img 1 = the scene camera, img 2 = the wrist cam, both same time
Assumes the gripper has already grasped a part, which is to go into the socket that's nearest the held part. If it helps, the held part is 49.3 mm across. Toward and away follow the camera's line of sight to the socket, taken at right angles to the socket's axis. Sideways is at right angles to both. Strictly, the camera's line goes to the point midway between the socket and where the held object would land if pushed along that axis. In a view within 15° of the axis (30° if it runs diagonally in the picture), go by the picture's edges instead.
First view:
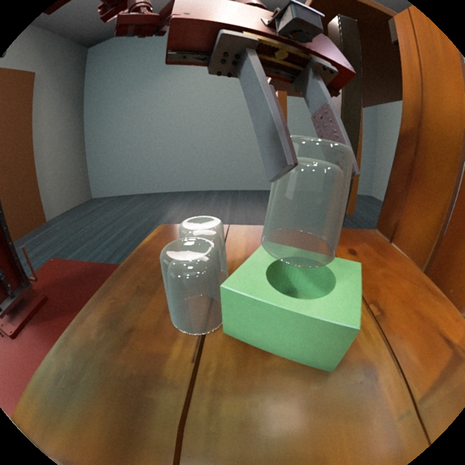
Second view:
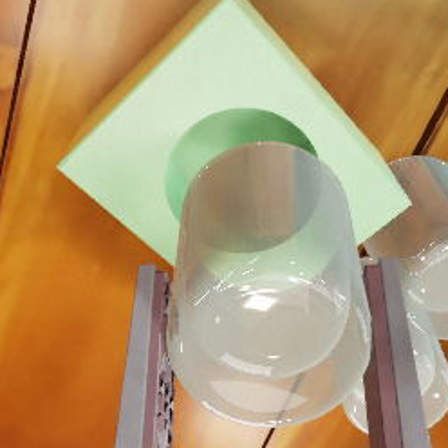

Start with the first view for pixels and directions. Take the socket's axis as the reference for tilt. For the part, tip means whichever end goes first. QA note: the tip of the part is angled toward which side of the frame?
Left

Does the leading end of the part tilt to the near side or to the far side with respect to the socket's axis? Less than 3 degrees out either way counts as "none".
none

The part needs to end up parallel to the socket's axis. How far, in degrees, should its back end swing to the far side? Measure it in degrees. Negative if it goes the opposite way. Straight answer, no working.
1
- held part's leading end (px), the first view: [298, 245]
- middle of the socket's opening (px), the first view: [301, 275]
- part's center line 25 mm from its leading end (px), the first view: [306, 209]
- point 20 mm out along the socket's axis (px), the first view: [306, 250]
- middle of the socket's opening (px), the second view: [243, 185]
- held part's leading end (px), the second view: [265, 222]
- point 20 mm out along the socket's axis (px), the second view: [246, 212]
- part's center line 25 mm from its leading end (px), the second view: [266, 260]
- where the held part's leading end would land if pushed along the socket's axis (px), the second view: [260, 190]
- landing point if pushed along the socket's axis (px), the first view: [293, 275]

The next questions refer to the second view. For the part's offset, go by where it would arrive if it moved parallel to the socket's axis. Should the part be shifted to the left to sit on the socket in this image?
Yes

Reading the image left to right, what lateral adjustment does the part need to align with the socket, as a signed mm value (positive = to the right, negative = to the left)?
-5.2 mm
